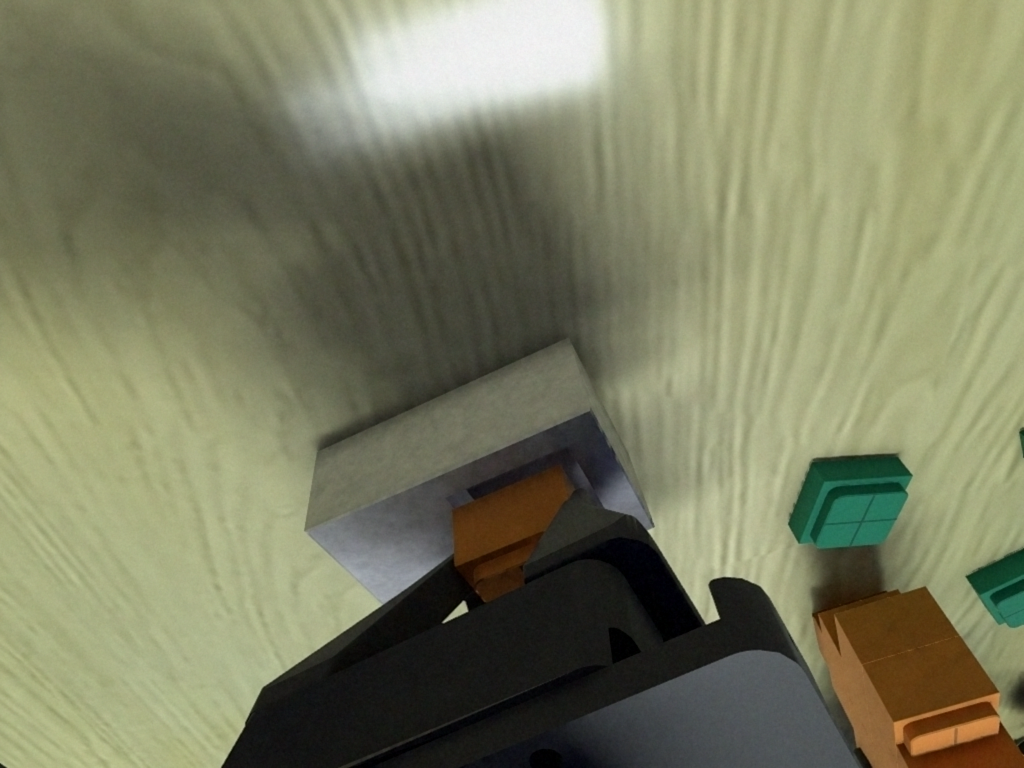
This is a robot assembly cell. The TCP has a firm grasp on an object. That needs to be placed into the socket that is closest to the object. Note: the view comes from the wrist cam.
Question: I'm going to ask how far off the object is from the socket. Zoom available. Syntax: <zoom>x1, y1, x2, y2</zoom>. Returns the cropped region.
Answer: <zoom>390, 320, 700, 630</zoom>
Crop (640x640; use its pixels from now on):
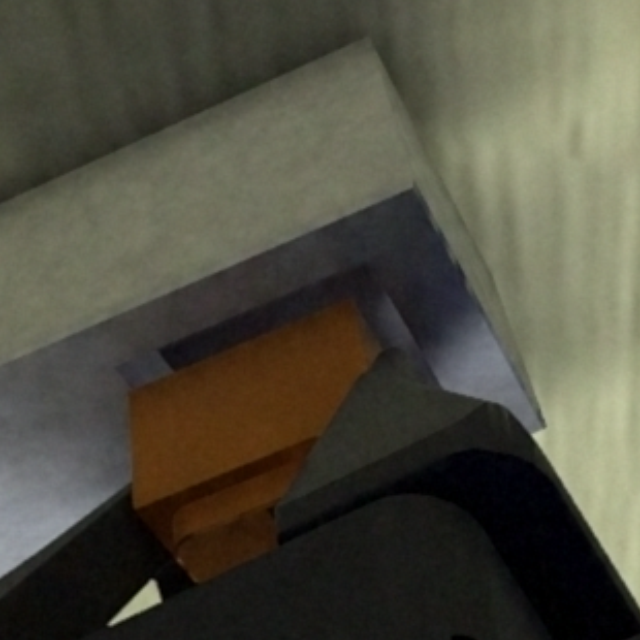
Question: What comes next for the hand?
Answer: Shift the object 1.5 mm right and 2.3 mm closer to the camera. Then slide it straight in.
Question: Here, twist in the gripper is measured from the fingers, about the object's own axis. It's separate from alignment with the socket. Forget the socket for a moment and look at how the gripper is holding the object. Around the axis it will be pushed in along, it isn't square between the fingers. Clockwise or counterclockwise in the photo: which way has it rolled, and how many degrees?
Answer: clockwise, 5.2 degrees
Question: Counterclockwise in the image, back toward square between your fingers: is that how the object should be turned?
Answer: Yes
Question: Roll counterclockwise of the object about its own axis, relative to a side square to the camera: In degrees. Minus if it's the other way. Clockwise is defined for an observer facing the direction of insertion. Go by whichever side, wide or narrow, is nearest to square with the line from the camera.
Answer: 17.5
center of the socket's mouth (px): (295, 397)
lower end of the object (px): (288, 419)
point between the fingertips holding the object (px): (299, 442)
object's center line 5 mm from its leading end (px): (293, 448)
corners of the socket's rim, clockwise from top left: (113, 367), (366, 259), (464, 424), (234, 516)
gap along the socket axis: 1.7 mm
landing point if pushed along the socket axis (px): (287, 410)
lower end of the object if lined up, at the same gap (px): (297, 406)
